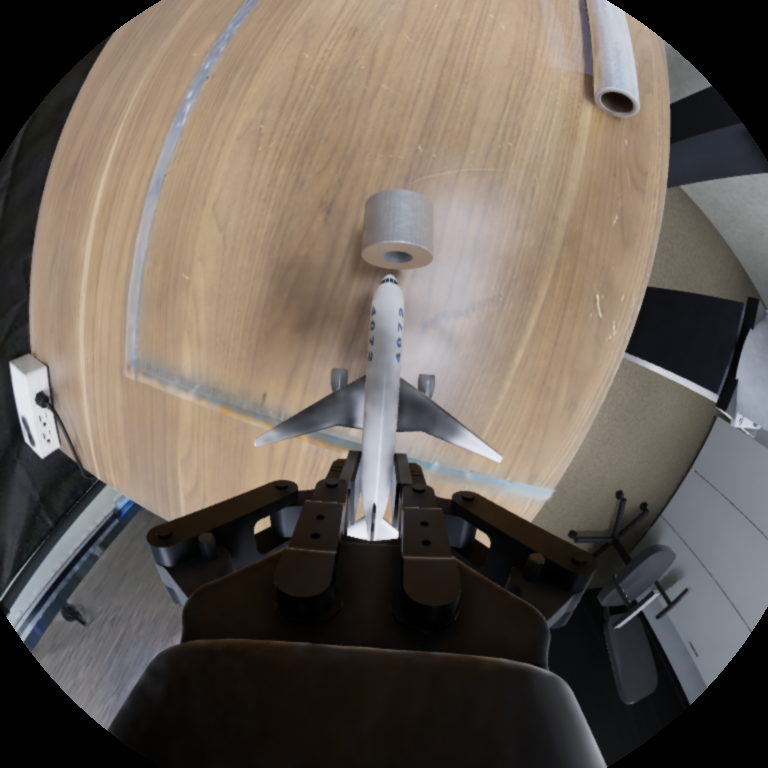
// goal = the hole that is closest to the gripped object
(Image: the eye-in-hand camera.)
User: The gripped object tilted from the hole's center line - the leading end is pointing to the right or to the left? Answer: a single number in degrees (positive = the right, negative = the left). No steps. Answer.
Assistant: 1
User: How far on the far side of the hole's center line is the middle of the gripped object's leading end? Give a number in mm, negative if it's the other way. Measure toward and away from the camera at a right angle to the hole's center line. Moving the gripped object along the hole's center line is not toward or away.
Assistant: -0.8
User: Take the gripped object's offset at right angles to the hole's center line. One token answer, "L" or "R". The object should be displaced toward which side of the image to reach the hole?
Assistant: R
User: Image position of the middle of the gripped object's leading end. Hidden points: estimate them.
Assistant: (390, 274)
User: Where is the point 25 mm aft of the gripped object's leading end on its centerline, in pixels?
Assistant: (386, 321)
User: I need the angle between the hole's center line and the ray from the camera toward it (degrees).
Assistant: 67
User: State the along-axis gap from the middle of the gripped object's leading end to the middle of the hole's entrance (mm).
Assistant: 10.0
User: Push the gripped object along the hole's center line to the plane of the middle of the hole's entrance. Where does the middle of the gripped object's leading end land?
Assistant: (391, 256)
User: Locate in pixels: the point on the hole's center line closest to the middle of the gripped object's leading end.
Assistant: (396, 275)
